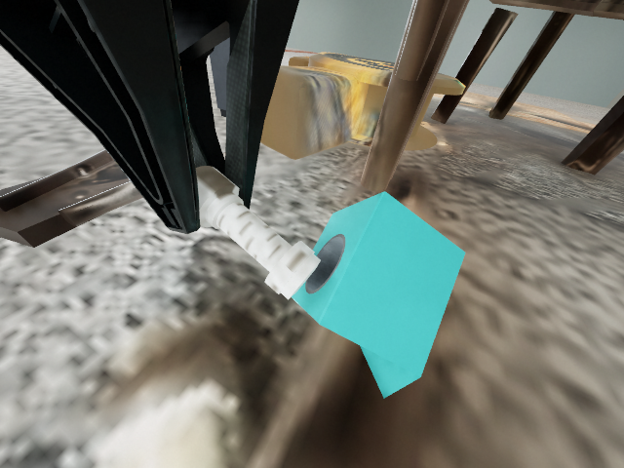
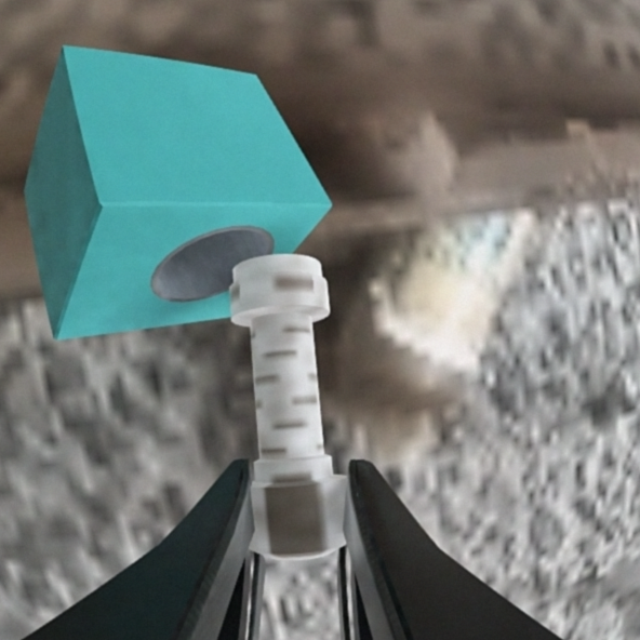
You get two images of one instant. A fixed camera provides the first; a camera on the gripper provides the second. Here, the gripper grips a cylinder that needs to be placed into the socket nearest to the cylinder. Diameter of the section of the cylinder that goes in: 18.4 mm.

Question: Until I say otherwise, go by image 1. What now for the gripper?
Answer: Tilt the cylinder's tail end 10° down in the image and 19° closer to the camera, pivoting on its leading end. Shift the cylinder 9 mm up in the image and 7 mm farther from the camera. Then slide it straight in.
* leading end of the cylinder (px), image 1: [306, 280]
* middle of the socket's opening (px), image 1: [324, 262]
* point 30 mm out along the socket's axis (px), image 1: [254, 220]
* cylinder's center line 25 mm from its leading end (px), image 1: [252, 234]
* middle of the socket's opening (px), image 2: [213, 266]
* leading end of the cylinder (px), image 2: [276, 266]
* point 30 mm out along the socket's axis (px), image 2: [275, 407]
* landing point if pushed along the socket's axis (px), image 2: [266, 246]
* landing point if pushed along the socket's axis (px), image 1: [318, 287]
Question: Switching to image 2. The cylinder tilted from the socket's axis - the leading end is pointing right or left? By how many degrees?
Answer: 20° right
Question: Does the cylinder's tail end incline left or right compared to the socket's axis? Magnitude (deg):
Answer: 20° left
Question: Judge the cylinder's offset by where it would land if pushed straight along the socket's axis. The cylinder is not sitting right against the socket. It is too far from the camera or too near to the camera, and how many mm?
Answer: Too far from the camera, by 1 mm.
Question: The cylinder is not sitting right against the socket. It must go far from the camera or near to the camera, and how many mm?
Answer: Near to the camera, by 1 mm.
